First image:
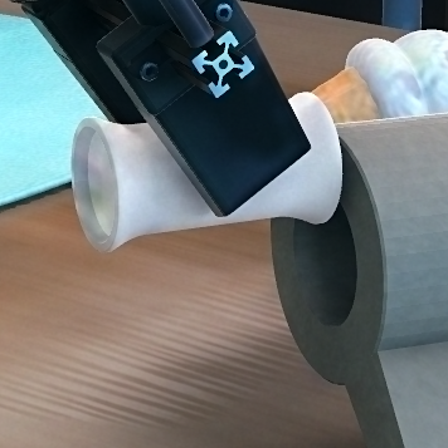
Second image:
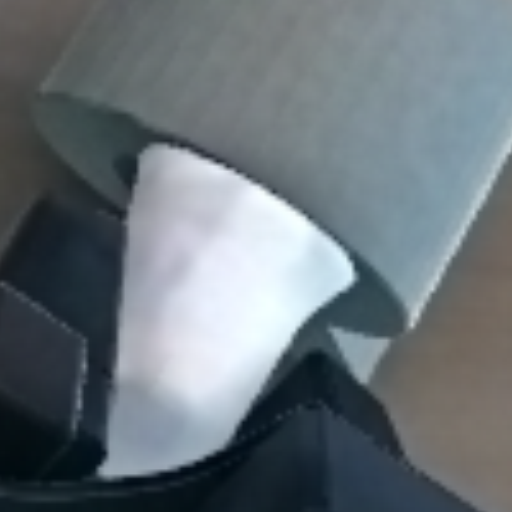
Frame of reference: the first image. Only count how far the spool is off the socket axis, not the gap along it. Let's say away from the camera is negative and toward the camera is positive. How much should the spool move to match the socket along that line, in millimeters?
-3.7 mm

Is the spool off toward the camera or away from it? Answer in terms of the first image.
toward

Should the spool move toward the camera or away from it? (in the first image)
away

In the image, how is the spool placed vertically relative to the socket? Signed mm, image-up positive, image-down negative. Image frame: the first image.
+22.1 mm

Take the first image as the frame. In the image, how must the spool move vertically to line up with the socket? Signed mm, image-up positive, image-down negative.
-22.1 mm
